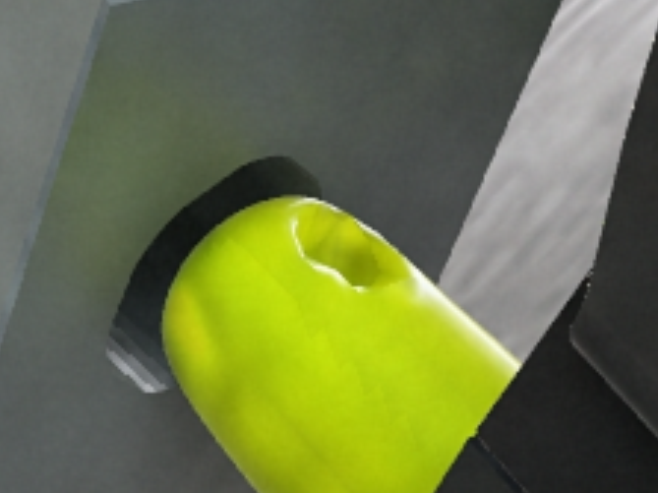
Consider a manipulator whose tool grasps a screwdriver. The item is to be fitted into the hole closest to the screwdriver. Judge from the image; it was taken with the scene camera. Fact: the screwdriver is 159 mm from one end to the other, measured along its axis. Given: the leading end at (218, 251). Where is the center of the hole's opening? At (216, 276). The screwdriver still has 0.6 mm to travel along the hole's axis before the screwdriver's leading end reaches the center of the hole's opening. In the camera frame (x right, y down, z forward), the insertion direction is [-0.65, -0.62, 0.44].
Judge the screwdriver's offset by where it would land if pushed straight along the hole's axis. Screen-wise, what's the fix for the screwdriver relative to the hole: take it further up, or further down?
Take it further down on the screen.

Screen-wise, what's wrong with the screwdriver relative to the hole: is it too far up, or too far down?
It's too far up on the screen.

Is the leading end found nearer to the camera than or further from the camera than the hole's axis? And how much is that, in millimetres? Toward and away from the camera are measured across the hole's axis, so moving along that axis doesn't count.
4 mm nearer

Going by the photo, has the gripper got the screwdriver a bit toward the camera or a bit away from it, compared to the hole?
A bit toward the camera, 4 mm.
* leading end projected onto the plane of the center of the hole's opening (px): (214, 247)

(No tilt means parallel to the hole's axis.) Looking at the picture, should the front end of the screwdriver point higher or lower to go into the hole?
lower

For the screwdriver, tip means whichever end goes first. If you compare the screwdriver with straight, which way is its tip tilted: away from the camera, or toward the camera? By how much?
Toward the camera, 4 degrees

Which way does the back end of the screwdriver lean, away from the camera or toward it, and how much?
Away from the camera, 4 degrees.
